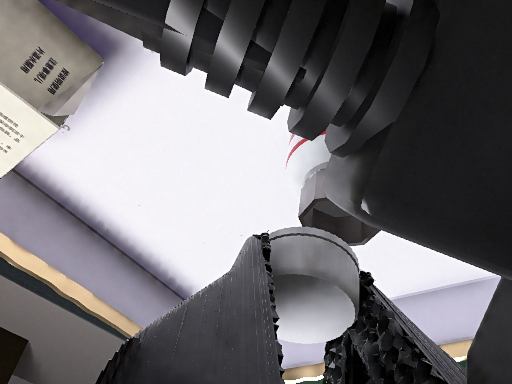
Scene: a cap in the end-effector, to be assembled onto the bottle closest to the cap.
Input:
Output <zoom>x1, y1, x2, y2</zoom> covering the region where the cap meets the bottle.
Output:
<zoom>160, 110, 420, 370</zoom>
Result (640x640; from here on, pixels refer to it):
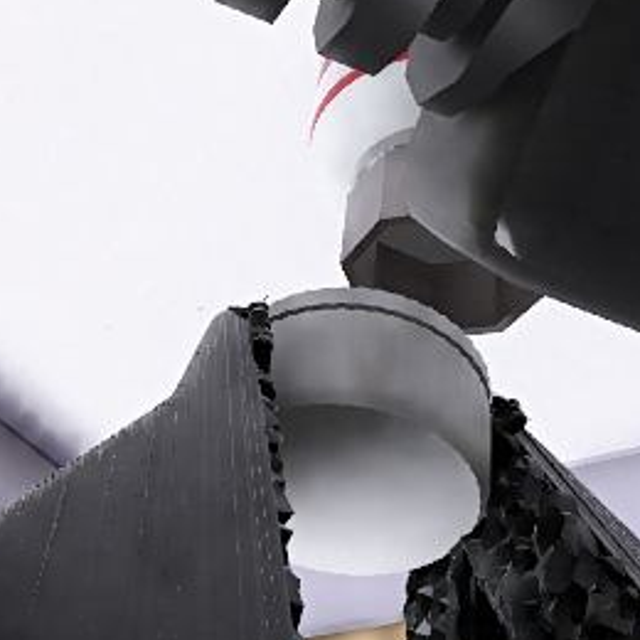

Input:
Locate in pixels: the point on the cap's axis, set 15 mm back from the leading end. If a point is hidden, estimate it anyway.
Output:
(343, 492)

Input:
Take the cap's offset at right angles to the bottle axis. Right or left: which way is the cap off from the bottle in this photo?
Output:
It's off to the left.

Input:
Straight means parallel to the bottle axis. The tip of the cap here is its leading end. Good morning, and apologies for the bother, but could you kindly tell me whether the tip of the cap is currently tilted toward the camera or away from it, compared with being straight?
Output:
Away

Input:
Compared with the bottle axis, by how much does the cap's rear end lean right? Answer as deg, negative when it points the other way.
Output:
0.0

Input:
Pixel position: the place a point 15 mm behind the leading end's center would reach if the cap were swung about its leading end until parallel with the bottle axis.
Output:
(343, 504)

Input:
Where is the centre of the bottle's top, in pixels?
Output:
(443, 278)

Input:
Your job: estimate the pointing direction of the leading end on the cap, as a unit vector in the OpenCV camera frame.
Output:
[0.15, -0.62, 0.77]

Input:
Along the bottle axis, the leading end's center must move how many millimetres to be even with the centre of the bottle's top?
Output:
15.1 mm

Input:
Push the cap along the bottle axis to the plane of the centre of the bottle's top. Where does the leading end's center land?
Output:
(363, 278)

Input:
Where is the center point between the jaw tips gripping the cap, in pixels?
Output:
(344, 399)

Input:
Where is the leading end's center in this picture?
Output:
(354, 383)

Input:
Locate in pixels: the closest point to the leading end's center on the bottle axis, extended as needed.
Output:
(440, 384)
